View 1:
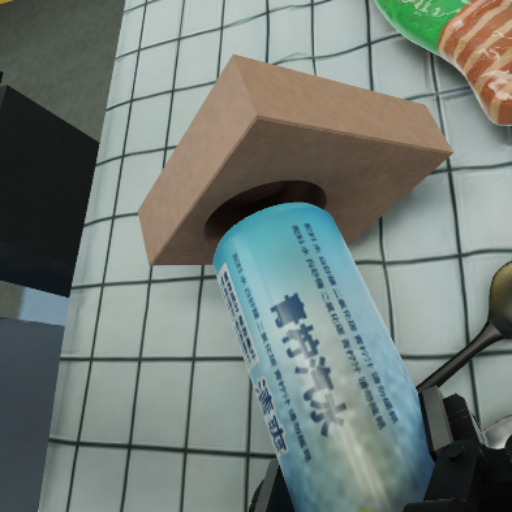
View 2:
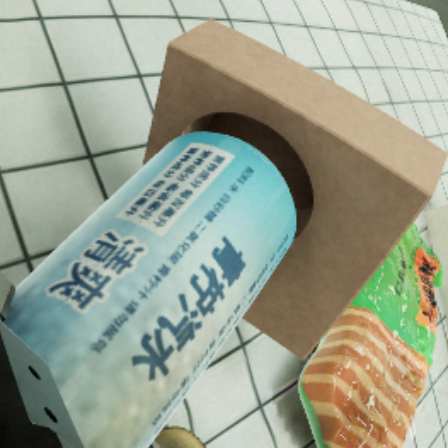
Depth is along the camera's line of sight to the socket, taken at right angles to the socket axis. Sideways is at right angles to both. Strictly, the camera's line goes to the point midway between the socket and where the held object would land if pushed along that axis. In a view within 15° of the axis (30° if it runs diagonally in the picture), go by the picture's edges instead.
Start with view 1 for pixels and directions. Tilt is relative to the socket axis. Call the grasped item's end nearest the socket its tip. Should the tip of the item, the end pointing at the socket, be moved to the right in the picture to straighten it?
Yes
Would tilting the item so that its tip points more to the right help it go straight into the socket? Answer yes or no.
yes
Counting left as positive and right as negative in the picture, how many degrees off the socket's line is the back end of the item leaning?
-2.8°
